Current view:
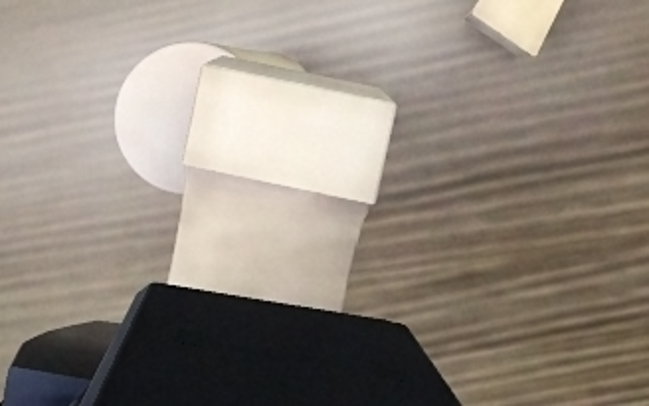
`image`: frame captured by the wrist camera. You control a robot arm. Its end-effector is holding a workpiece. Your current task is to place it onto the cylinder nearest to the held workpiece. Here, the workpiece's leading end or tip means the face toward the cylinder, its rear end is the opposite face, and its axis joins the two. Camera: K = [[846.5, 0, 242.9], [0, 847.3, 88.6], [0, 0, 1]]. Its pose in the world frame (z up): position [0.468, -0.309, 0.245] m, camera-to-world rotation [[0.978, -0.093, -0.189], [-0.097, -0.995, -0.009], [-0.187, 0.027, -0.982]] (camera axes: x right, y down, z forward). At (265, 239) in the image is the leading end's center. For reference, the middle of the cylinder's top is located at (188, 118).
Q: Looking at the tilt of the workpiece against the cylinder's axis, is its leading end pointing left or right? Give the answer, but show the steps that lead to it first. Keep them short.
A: Leading end at (265, 239)
20 mm back along its center line: (260, 271)
If it were straight, that would be at (244, 265)
The difference has a component of 15.3 px right
At about 6.3 px/mm, that's 15.3 / 6.3 = 2.4 mm
Its rear end leans asin(2.4 / 20) = 7° that way, so its leading end points left
Answer: Left

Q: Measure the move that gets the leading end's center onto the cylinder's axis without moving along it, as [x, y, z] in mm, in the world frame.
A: [-13.6, 22.6, 0.0]

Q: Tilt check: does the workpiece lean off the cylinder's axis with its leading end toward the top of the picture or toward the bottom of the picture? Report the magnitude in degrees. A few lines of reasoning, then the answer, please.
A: Leading end at (265, 239)
20 mm back along its center line: (260, 271)
If it were straight, that would be at (244, 265)
The difference has a component of 5.6 px toward the bottom of the picture
At about 6.36 px/mm, that's 5.6 / 6.36 = 0.9 mm
Its rear end leans asin(0.9 / 20) = 3° that way, so its leading end points toward the top of the picture
Answer: Up, 3 degrees

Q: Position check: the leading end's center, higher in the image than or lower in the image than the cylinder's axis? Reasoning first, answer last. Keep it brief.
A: Leading end at (265, 239), cylinder at (188, 118)
Gap along the axis ≈ 5.6 mm
Pushed straight on, it lands at (270, 233)
Its miss has a component of 112.5 px toward the bottom of the picture
Scale that way ≈ 5.31 px/mm
Offset = 112.5 / 5.31 = 21.2 mm
Answer: Lower

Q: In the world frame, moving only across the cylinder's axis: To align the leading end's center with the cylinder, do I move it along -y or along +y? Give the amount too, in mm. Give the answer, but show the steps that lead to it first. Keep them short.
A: Move right ≈ -15.7 mm, along [1.00, -0.10, 0.00]
Move toward the bottom of the picture ≈ -21.2 mm, along [-0.10, -1.00, 0.00]
y: -15.7 × -0.1 + -21.2 × -1.0 = 22.8 mm
Answer: +y, 22.8 mm

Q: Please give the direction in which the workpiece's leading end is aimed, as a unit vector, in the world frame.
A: [-0.12, 0.06, -0.99]

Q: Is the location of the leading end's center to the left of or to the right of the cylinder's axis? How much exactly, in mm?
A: Right, 15.7 mm

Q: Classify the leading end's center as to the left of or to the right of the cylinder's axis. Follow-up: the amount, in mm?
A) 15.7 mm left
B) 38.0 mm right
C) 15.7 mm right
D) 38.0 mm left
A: C

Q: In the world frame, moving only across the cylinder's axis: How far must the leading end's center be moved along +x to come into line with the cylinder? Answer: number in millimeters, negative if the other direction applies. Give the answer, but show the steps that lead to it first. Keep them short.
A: Move right ≈ -15.7 mm, along [1.00, -0.10, 0.00]
Move toward the bottom of the picture ≈ -21.2 mm, along [-0.10, -1.00, 0.00]
x: -15.7 × 1.0 + -21.2 × -0.1 = -13.6 mm
Answer: -13.6

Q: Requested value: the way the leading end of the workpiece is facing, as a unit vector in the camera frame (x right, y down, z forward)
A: [0.07, -0.07, 1.00]

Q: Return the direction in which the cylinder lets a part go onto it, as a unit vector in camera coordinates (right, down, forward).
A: [0.19, -0.03, 0.98]

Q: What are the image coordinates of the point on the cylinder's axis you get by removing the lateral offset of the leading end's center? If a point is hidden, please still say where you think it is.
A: (180, 120)
